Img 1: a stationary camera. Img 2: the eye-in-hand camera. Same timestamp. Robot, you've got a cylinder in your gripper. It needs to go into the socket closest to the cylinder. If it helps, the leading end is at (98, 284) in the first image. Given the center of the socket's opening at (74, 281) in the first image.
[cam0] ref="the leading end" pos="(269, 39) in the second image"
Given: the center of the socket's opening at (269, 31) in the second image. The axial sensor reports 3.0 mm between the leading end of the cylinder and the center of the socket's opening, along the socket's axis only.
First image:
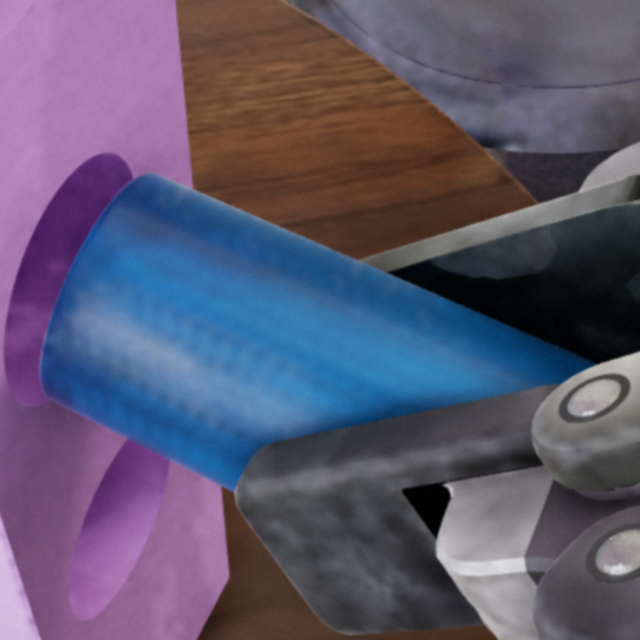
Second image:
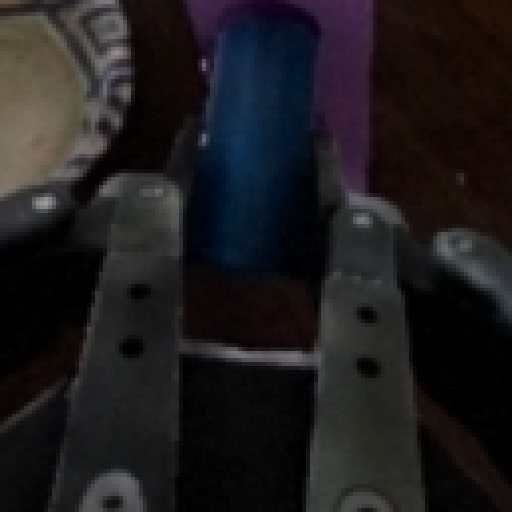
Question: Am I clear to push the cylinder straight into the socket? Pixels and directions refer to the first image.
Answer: Not yet. Tilt the cylinder's rear end 5 degrees up in the image and 7 degrees closer to the camera, pivoting on its leading end. Then guide it straight in.
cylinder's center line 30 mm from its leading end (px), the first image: (337, 395)
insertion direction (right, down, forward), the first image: [-0.85, -0.30, 0.43]
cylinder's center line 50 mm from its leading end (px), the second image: (247, 228)
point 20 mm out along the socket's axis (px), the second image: (261, 92)
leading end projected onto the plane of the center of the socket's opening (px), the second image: (270, 31)
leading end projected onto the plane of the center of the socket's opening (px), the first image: (76, 276)
